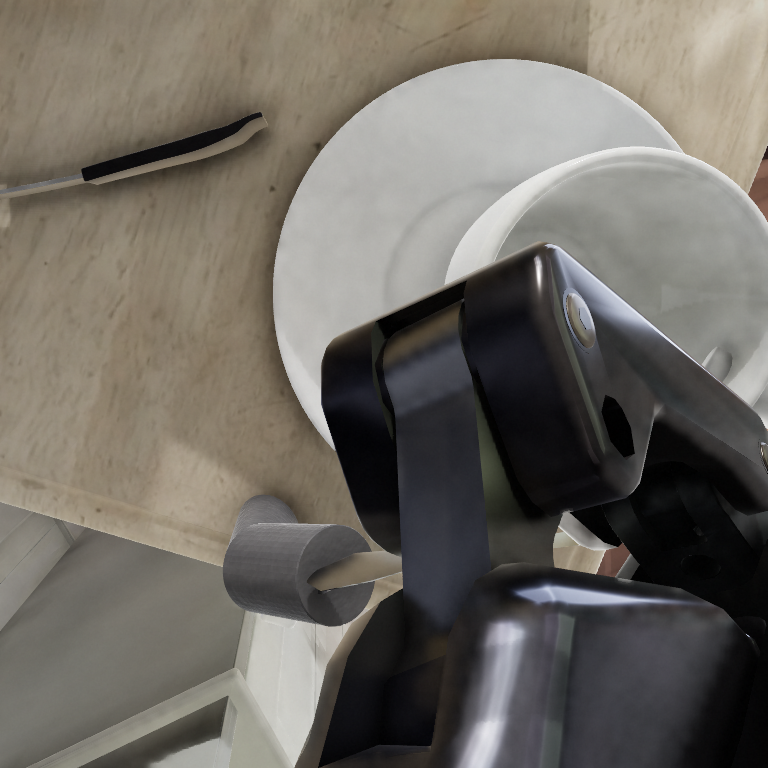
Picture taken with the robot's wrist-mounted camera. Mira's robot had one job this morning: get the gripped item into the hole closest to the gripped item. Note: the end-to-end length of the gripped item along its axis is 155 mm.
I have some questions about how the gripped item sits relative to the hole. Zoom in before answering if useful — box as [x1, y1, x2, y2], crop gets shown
[250, 460, 480, 690]
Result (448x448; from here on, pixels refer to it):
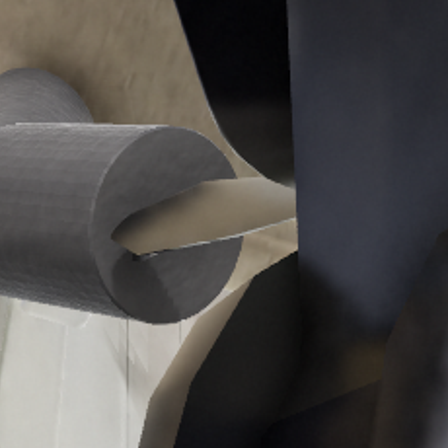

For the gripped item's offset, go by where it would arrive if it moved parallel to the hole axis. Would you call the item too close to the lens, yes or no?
Yes

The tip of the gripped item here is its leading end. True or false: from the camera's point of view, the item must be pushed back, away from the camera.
True

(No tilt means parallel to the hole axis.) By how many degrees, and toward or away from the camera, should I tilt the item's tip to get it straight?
4.3 degrees, toward the camera.

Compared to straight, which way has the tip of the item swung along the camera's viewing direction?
Away from the camera

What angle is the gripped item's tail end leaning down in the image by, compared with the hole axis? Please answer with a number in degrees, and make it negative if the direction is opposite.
-7.4

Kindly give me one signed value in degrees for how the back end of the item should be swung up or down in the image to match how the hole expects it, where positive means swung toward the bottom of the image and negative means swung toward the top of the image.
+7.4°
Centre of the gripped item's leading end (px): (124, 224)
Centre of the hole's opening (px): (171, 224)
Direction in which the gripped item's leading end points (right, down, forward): [-0.60, 0.26, 0.76]
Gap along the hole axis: 3.4 mm
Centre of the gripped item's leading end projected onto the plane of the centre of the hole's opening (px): (113, 223)
